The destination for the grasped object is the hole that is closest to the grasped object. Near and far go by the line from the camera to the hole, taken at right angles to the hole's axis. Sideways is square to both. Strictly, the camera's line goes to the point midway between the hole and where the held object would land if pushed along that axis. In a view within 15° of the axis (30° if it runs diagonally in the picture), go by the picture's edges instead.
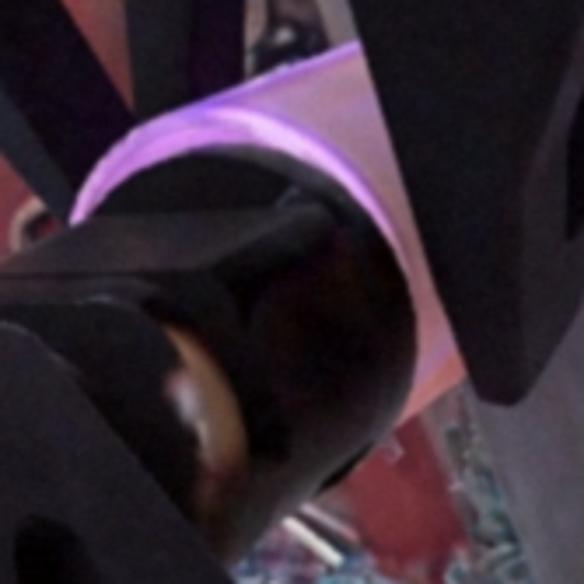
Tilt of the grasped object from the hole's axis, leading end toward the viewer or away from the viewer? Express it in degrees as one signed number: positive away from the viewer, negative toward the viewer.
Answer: +0.8
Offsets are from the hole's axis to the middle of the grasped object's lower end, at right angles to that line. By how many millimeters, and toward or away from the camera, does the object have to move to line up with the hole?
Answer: 4.2 mm away from the camera.
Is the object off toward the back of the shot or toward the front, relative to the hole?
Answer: Toward the front
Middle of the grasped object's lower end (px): (252, 316)
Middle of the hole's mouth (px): (224, 305)
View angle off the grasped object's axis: 32.3 degrees
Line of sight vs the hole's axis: 33.6 degrees
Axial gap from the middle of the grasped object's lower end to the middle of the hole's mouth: 0.37 cm
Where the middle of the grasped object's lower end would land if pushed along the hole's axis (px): (275, 302)
